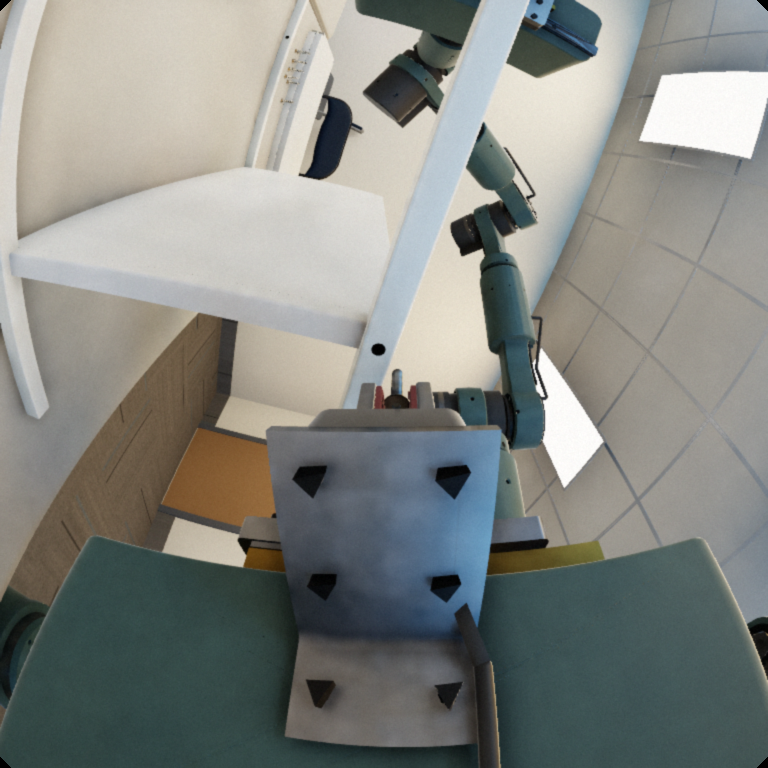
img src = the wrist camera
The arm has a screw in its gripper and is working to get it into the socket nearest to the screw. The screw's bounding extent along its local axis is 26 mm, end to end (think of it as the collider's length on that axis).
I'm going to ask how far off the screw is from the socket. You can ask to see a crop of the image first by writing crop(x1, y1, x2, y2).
crop(350, 330, 450, 430)
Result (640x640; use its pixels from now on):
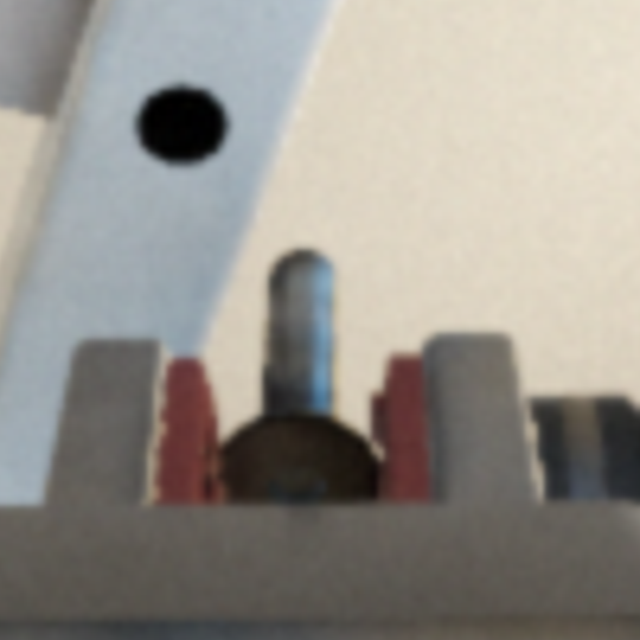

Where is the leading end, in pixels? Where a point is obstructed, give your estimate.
(303, 275)

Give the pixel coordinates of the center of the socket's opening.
(181, 125)

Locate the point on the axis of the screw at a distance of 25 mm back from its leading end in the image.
(296, 481)

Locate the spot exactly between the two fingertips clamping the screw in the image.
(297, 464)

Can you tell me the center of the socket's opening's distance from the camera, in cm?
16.3 cm

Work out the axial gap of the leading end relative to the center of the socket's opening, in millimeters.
7 mm

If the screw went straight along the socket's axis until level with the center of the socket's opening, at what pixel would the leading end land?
(298, 220)

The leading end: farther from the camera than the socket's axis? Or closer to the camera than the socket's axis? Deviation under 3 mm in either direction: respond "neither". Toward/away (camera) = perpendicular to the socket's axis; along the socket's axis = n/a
farther

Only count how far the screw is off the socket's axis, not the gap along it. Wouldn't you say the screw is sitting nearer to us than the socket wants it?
No

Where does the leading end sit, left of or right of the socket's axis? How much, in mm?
right, 8 mm

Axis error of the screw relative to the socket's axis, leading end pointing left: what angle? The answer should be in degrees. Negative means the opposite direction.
-3

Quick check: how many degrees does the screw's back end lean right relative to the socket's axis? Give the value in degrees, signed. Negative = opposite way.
-3

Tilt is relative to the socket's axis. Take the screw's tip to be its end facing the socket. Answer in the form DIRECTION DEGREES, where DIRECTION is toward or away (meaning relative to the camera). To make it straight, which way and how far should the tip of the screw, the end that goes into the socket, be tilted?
toward 5

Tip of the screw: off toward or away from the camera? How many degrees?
Away, 5°
